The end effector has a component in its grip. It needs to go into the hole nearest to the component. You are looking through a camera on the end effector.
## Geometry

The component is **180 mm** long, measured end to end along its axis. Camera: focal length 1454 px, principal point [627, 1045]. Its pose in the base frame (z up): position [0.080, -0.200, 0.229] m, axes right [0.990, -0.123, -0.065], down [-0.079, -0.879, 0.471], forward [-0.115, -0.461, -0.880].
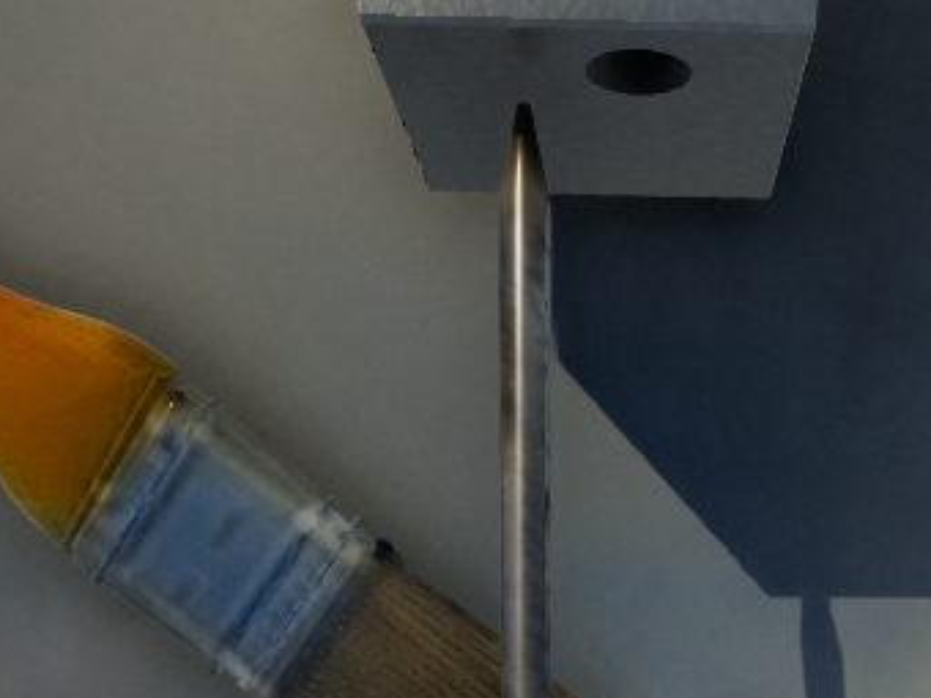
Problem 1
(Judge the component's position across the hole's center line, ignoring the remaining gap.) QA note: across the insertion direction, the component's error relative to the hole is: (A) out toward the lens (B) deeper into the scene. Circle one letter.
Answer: B

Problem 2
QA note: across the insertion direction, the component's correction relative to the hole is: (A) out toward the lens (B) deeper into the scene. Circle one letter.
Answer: A

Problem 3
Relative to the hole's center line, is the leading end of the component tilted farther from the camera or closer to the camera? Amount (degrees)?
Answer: 1° farther

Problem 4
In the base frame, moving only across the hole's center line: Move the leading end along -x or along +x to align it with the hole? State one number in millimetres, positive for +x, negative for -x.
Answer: 10

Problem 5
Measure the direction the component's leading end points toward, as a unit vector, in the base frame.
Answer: [0.12, 0.95, -0.28]
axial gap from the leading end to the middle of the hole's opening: 2 mm
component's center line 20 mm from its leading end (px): [523, 353]
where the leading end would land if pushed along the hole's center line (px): [524, 78]
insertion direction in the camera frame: [0.02, -0.97, -0.23]

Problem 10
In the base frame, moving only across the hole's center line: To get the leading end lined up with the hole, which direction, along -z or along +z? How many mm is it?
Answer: 1 mm +z
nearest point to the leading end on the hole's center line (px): [637, 100]

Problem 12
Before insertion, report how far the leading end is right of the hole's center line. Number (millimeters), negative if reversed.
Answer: -10
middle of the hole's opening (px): [638, 72]
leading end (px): [523, 105]
